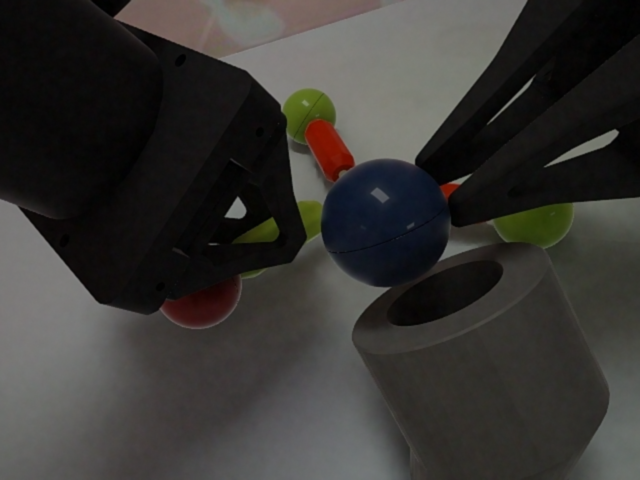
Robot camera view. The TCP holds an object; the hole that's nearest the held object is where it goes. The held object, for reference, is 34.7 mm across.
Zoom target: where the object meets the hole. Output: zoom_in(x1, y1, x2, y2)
zoom_in(270, 100, 570, 400)
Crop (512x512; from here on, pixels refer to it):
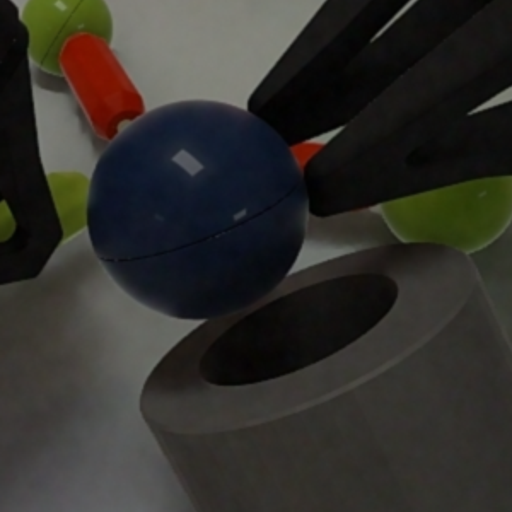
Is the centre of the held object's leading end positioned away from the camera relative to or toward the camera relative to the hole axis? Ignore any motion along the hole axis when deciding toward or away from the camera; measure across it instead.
Toward
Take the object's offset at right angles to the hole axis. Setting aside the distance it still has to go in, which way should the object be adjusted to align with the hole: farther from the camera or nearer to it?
Farther
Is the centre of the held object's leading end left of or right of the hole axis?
Left
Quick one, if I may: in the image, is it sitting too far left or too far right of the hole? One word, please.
left
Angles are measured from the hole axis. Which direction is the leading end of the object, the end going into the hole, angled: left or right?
left
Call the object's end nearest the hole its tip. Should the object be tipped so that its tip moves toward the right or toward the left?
Its tip should move toward the right.
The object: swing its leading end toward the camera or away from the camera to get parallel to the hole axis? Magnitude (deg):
Toward, 4.2°
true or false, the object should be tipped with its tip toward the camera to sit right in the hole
true
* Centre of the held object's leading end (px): [233, 305]
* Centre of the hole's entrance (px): [294, 326]
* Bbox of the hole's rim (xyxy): [199, 273, 398, 385]
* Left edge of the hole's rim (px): [198, 372]
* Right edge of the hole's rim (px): [393, 279]
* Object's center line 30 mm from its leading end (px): [166, 137]
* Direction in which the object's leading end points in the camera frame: [0.39, 0.89, 0.23]
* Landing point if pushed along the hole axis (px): [256, 351]
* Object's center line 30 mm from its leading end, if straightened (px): [149, 143]
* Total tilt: 6.8°
